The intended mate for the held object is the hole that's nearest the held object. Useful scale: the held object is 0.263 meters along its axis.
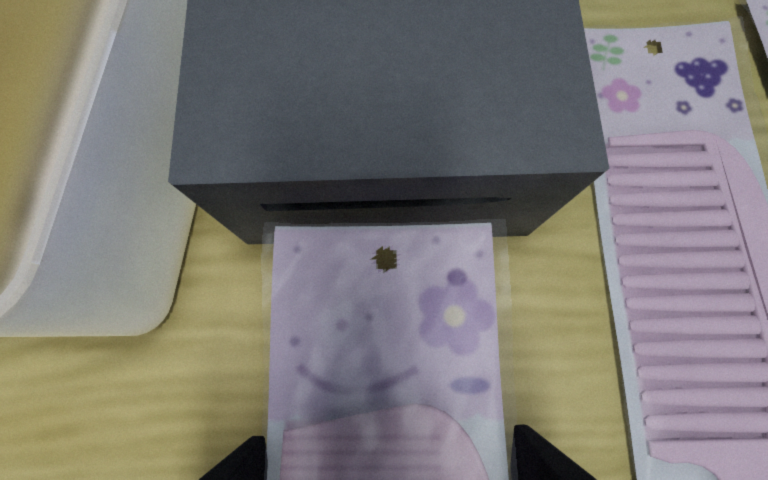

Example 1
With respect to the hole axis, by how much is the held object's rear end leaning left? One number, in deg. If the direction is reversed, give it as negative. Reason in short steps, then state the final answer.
Leading end at x=385, y=220
50 mm back along its center line: x=390, y=418
If it were straight, that would be at x=391, y=419
The difference has a component of 1.0 px left
At about 4.16 px/mm, that's 1.0 / 4.16 = 0.2 mm
Its rear end leans asin(0.2 / 50) = 0° that way
=> 0
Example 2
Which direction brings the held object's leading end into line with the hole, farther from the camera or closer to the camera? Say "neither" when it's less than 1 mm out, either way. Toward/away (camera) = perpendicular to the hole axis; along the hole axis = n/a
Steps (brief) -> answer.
Leading end at x=385, y=220, hole at x=386, y=204
Gap along the axis ≈ 3.6 mm
Pushed straight in, it lands at x=384, y=207
Its miss has a component of 3.2 px farther from the camera
Scale that way ≈ 1.25 px/mm
Offset = 3.2 / 1.25 = 2.6 mm
=> closer
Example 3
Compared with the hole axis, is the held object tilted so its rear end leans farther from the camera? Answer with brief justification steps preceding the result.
If it were straight, the held object would be seen about 72° from end-on
It's seen about 74° from end-on
Its rear end leans 74 - 72 = 2° farther from the camera, so its leading end points closer to the camera
=> yes
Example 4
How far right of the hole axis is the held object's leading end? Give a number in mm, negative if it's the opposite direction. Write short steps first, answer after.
Leading end at x=385, y=220, hole at x=386, y=204
Gap along the axis ≈ 3.6 mm
Pushed straight in, it lands at x=384, y=207
Its miss has a component of 1.9 px left
Scale that way ≈ 3.73 px/mm
Offset = 1.9 / 3.73 = 0.5 mm
=> -0.5
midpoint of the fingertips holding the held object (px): x=388, y=450
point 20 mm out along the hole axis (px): x=389, y=278
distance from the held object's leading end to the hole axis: 2.6 mm
